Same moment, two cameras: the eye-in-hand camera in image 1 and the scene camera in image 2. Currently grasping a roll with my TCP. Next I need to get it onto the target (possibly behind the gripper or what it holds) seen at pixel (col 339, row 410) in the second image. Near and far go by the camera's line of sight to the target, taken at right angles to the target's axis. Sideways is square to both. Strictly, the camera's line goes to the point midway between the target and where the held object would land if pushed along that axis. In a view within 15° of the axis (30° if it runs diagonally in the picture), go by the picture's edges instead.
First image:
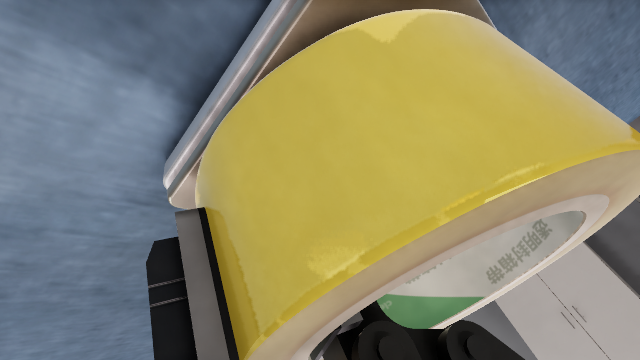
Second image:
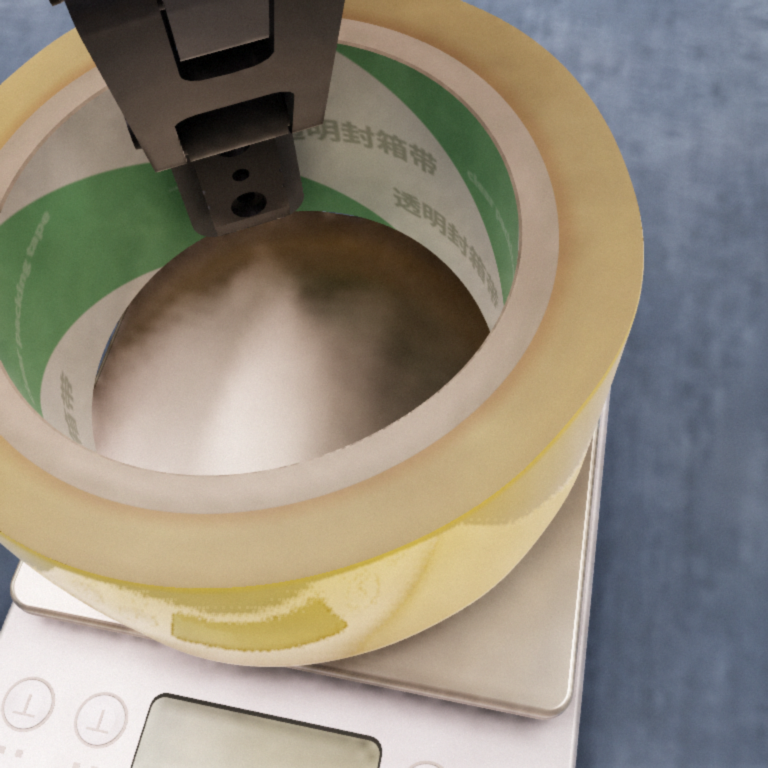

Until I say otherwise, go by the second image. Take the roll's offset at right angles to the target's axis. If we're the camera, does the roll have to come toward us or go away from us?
toward us
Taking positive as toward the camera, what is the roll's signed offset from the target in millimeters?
-4 mm
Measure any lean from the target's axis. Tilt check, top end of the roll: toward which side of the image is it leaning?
Left
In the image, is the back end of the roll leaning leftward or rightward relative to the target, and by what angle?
Leftward, 2.5°
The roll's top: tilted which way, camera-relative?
Toward the camera.
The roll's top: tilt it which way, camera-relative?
Away from the camera.
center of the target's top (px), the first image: [368, 140]
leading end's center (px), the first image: [363, 170]
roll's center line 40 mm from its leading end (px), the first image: [428, 275]
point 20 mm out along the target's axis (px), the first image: [397, 180]
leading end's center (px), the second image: [300, 376]
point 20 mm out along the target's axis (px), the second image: [332, 357]
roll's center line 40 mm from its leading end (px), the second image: [265, 251]
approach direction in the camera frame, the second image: [0.02, 0.50, 0.87]
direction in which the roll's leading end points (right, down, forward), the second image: [0.05, 0.47, 0.88]
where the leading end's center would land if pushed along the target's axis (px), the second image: [305, 398]
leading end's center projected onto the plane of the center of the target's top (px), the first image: [352, 153]
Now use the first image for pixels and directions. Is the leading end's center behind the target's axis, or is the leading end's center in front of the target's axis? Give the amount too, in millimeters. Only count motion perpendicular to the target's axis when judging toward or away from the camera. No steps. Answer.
behind, 1 mm
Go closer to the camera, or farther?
Closer.
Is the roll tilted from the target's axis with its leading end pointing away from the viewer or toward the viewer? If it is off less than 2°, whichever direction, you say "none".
toward
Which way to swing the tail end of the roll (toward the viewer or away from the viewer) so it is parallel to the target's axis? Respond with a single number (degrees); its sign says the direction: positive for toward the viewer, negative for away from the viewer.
+2.8
